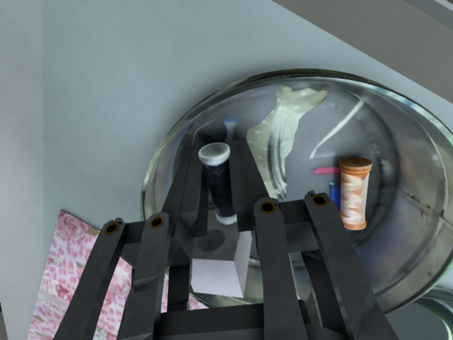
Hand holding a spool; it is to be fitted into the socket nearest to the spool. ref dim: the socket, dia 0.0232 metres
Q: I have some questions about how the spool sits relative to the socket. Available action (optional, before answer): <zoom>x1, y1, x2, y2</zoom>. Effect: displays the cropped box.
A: <zoom>140, 130, 300, 290</zoom>
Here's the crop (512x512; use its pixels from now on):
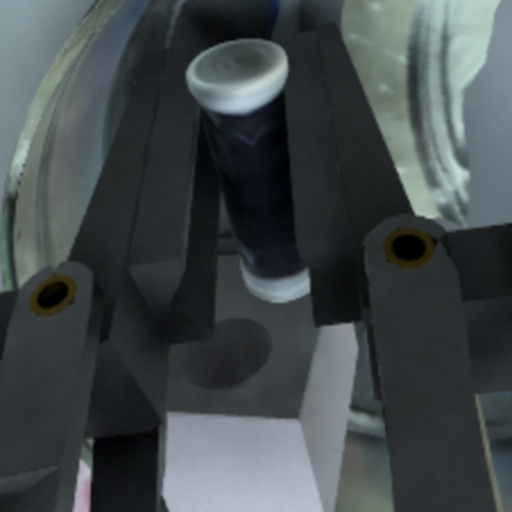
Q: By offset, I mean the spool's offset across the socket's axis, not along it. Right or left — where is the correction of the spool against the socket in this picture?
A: Left
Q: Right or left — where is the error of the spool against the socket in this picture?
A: Right
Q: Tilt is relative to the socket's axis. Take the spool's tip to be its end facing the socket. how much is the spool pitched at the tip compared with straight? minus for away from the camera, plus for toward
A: -12°
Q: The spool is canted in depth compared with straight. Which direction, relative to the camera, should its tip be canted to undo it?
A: Toward the camera
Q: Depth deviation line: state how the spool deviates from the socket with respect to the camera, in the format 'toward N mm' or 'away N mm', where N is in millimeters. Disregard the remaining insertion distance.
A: away 3 mm
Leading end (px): [283, 270]
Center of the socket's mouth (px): [226, 351]
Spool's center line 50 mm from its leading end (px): [243, 98]
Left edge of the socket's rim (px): [180, 365]
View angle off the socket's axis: 49°
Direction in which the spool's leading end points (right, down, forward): [0.17, 0.81, 0.57]
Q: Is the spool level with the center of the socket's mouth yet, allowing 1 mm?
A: No
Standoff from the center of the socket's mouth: 16 mm
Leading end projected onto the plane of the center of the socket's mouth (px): [296, 321]
